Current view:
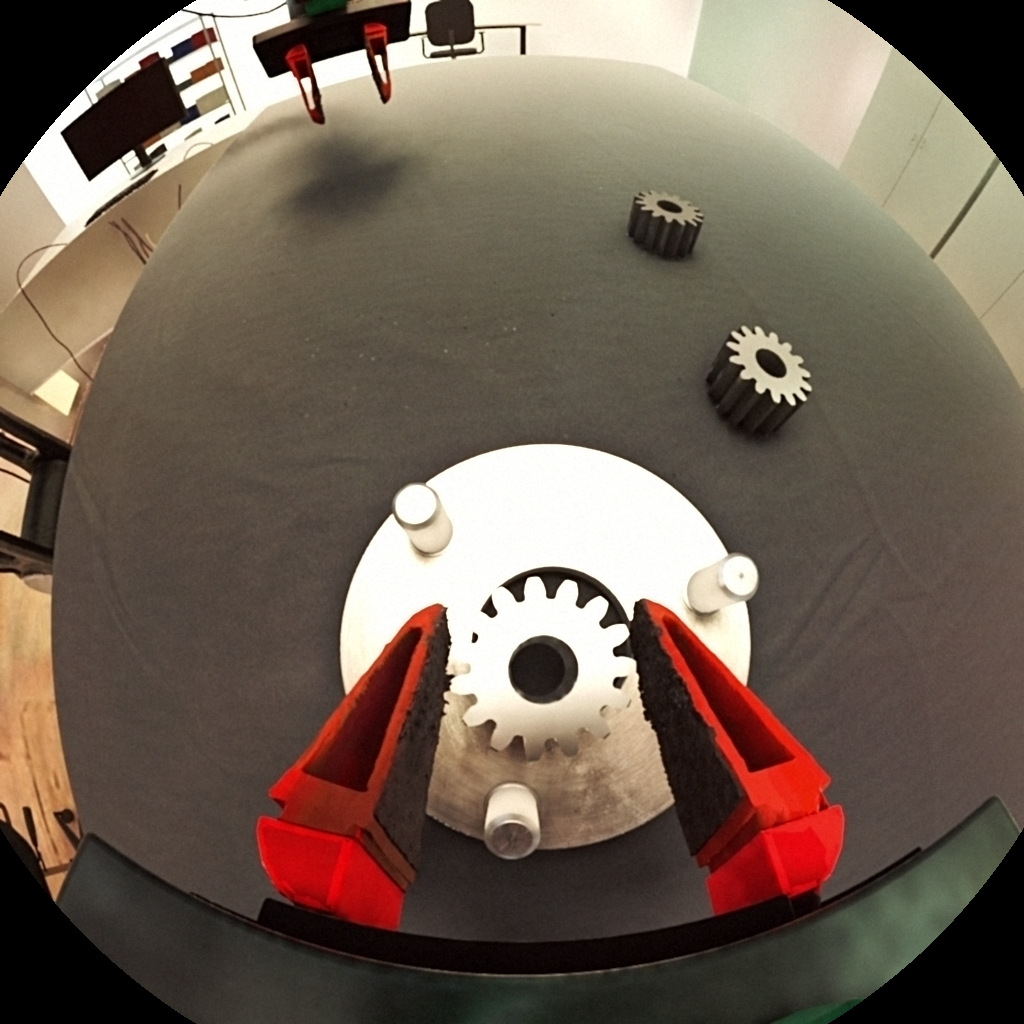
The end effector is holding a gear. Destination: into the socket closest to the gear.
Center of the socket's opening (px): (553, 645)
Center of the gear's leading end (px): (537, 669)
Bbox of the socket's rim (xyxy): [471, 565, 632, 725]
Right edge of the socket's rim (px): (633, 642)
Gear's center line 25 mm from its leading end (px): (543, 669)
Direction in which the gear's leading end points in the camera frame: [0.01, 0.37, 0.93]

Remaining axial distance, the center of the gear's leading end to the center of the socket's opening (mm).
Can't tell exactly from nearly end-on: probably 1 to 15 mm. A side view would help.
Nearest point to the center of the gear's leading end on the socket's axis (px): (557, 644)
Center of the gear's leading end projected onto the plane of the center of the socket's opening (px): (535, 668)

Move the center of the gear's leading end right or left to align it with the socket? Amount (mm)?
Right, 6 mm

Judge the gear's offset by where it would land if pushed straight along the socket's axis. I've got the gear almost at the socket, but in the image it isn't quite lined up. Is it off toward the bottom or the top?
bottom

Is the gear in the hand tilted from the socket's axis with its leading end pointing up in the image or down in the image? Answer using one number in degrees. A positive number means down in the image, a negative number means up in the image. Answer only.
2

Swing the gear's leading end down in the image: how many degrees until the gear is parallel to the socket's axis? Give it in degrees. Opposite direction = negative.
-2
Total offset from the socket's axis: 9 mm
